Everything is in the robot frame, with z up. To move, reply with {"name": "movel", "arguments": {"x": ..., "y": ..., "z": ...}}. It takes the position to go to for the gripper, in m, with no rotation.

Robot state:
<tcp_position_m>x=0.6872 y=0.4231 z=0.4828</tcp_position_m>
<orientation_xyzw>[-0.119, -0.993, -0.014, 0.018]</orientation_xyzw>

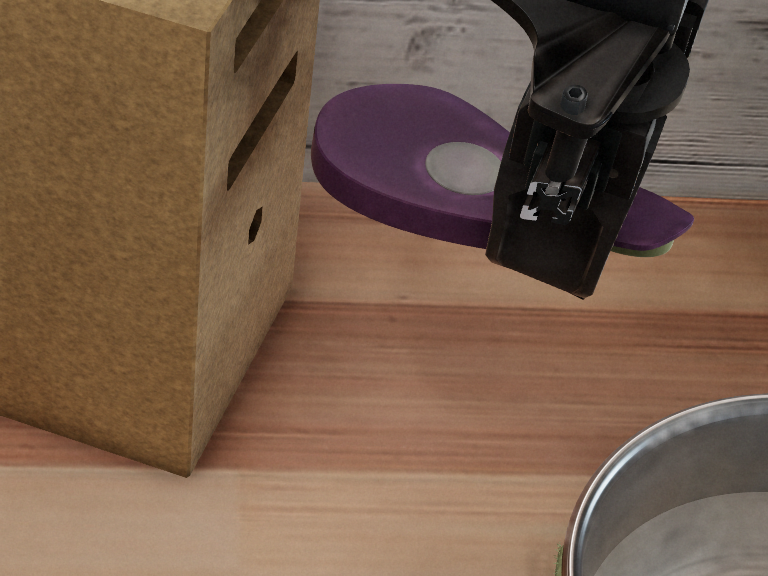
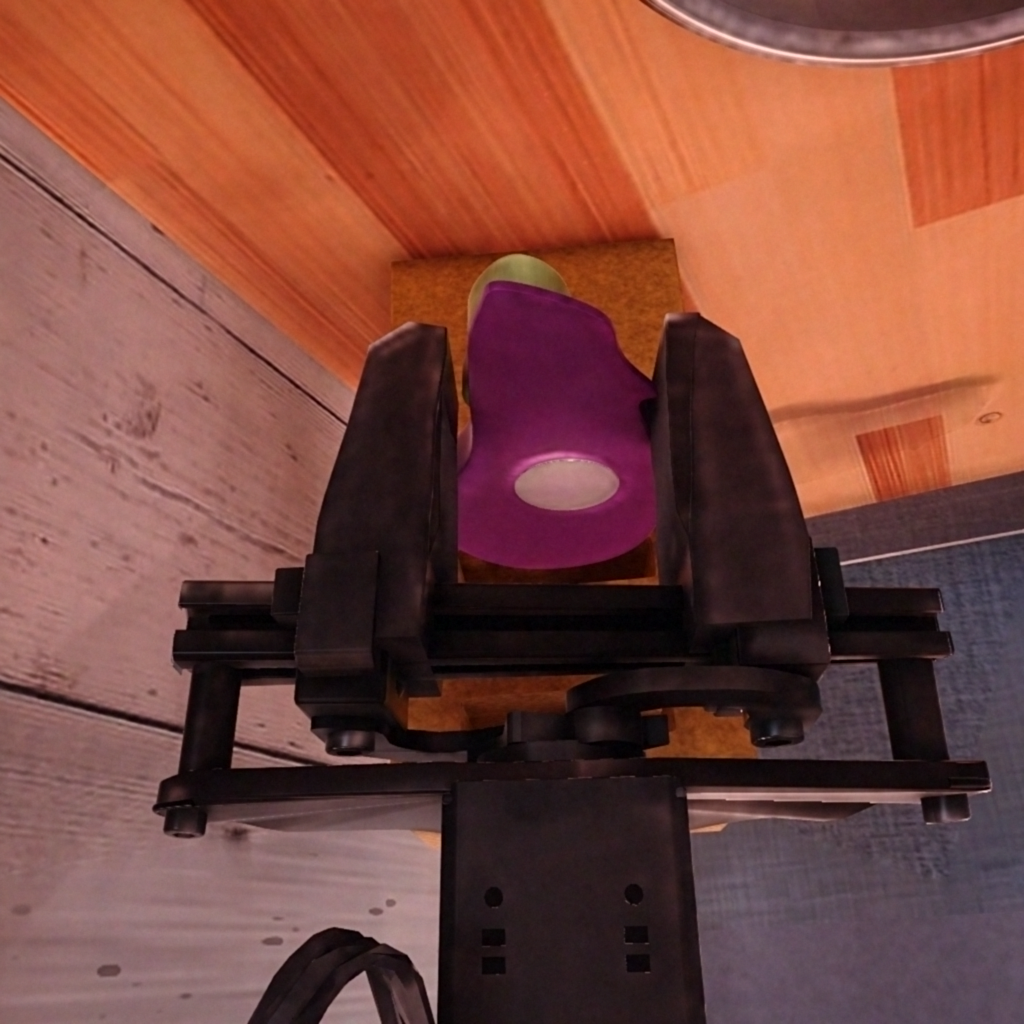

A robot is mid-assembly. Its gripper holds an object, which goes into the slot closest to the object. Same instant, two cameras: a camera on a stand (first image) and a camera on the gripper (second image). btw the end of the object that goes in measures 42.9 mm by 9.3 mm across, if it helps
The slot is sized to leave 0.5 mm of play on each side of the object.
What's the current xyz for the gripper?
x=0.6872 y=0.4231 z=0.4828

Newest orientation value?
[-0.119, -0.993, -0.014, 0.018]
